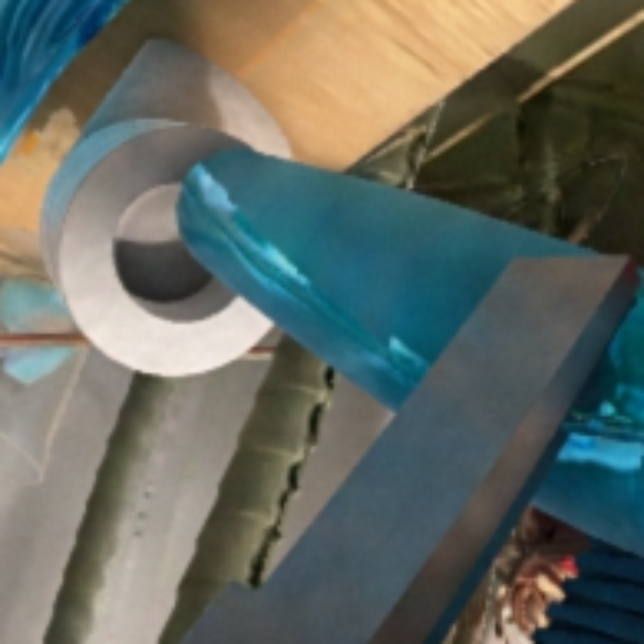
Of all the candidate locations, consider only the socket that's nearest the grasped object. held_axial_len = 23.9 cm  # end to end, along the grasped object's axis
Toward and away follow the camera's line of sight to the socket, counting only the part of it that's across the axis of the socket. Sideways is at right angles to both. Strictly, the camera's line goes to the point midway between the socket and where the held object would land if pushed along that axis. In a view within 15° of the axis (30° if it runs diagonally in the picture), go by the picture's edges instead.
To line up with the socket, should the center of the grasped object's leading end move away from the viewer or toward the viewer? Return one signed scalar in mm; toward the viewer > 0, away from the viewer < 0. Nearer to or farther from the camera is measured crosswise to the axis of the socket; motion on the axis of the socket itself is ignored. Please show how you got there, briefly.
Leading end at (239, 213), socket at (183, 253)
Gap along the axis ≈ 3.0 mm
Pushed straight in, it lands at (235, 212)
Its miss has a component of 25.7 px away from the viewer
Scale that way ≈ 3.38 px/mm
Offset = 25.7 / 3.38 = 7.6 mm
Answer: 7.6

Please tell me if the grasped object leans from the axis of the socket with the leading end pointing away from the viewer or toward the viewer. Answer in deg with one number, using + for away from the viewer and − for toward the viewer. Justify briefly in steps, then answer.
If it were straight, the grasped object would be seen about 20° from end-on
It's seen about 20° from end-on
Its tail end leans 20 - 20 = 0°
Answer: 0

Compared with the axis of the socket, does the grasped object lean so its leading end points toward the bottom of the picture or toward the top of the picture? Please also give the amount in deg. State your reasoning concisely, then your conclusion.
Leading end at (239, 213)
50 mm back along its center line: (305, 247)
If it were straight, that would be at (309, 244)
The difference has a component of 4.2 px toward the bottom of the picture
At about 4.4 px/mm, that's 4.2 / 4.4 = 1.0 mm
Its tail end leans asin(1.0 / 50) = 1° that way, so its leading end points toward the top of the picture
Answer: up, 1°

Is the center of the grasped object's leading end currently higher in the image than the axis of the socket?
yes
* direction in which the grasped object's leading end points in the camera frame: [-0.46, -0.21, 0.86]
